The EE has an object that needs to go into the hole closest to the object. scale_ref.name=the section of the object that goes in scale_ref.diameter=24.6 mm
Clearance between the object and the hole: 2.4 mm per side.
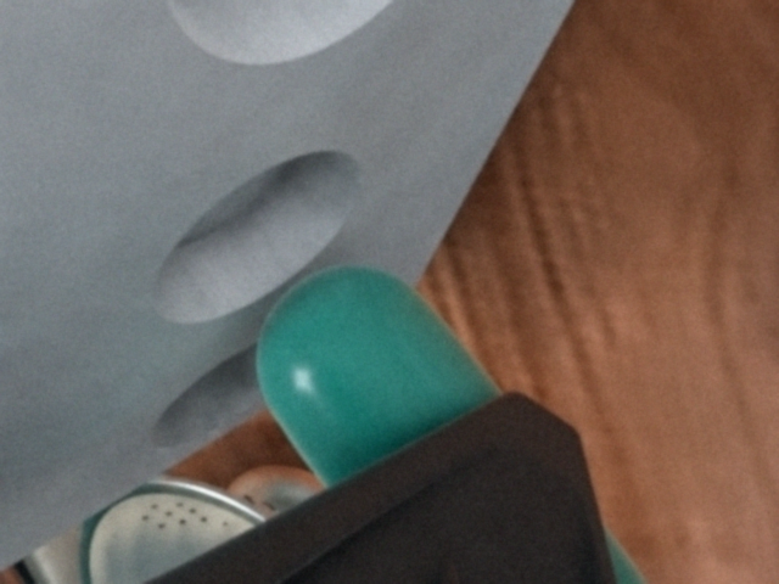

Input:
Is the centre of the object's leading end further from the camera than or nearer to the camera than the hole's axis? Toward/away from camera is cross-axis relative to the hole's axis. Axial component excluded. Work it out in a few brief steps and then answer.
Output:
Leading end at (295, 285), hole at (263, 242)
Gap along the axis ≈ 3.0 mm
Pushed straight in, it lands at (281, 268)
Its miss has a component of 32.0 px further from the camera
Scale that way ≈ 3.15 px/mm
Offset = 32.0 / 3.15 = 10.2 mm
Final answer: Further
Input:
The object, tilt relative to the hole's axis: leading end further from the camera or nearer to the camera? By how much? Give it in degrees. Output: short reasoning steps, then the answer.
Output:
If it were straight, the object would be seen about 70° from end-on
It's seen about 85° from end-on
Its back end leans 85 - 70 = 15° further from the camera, so its leading end points nearer to the camera
Final answer: Nearer, 15°
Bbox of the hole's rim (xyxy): [152, 150, 362, 323]
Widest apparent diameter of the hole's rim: 251 px
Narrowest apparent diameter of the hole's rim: 104 px
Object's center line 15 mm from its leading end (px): (365, 376)
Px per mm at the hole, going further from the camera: 3.5
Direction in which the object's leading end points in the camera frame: [-0.62, -0.79, 0.01]
